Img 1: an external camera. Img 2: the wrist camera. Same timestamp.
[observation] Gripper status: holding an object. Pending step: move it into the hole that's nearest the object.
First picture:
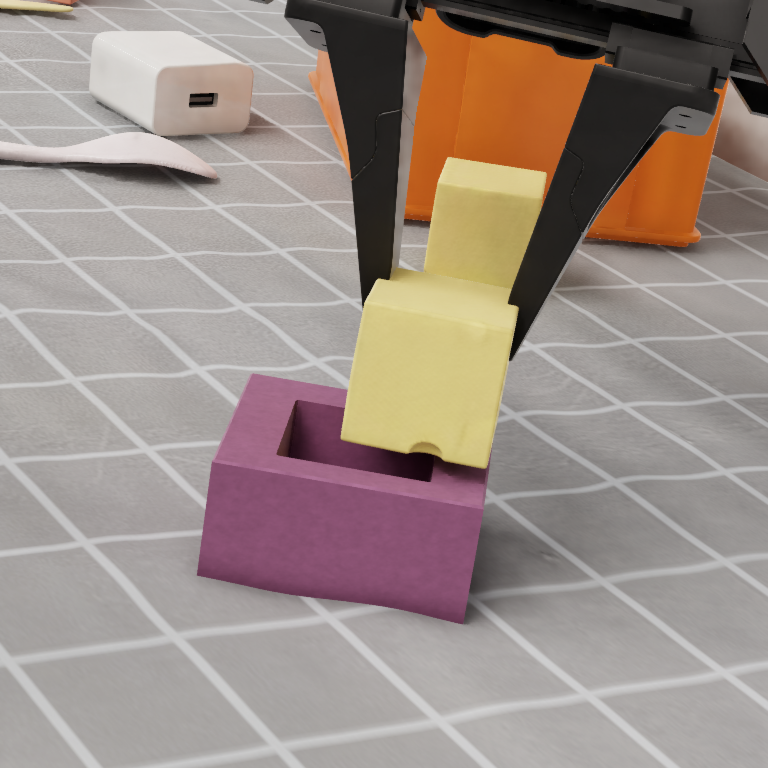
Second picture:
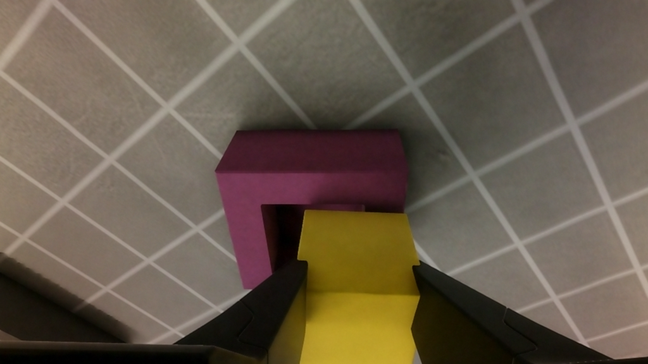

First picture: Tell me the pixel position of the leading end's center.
(421, 433)

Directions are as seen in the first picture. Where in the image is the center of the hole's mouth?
(361, 439)

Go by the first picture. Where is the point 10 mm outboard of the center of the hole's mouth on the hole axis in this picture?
(367, 400)

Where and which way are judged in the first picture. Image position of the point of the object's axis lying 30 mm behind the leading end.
(442, 313)

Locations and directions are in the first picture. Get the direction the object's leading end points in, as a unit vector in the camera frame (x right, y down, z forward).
[-0.16, 0.94, 0.29]

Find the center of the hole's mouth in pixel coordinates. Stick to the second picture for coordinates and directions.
(315, 243)

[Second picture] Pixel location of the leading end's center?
(353, 250)

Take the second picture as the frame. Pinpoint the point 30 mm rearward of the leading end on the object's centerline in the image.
(356, 321)

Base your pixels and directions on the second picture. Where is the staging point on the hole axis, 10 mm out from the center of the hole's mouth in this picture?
(313, 263)

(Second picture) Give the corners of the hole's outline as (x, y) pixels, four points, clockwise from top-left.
(260, 204), (366, 204), (363, 277), (272, 276)

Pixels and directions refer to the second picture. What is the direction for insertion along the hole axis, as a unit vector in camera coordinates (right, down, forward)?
[0.05, -0.57, 0.82]

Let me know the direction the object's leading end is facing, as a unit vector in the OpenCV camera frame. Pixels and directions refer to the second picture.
[0.04, -0.51, 0.86]

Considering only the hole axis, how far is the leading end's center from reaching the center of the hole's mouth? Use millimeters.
3.9 mm

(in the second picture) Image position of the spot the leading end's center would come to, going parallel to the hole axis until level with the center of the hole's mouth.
(353, 242)

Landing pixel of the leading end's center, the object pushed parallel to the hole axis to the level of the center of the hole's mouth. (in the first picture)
(418, 448)

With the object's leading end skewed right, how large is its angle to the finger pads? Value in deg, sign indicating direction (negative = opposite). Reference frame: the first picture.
2

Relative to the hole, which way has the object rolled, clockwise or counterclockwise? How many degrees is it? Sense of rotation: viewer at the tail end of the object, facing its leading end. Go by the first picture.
Clockwise, 3°

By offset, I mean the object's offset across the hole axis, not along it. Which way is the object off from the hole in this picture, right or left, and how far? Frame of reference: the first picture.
Right, 13.9 mm

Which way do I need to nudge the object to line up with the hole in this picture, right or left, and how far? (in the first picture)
Left, 13.9 mm

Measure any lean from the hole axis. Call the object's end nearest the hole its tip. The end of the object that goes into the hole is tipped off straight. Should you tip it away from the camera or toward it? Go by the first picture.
away
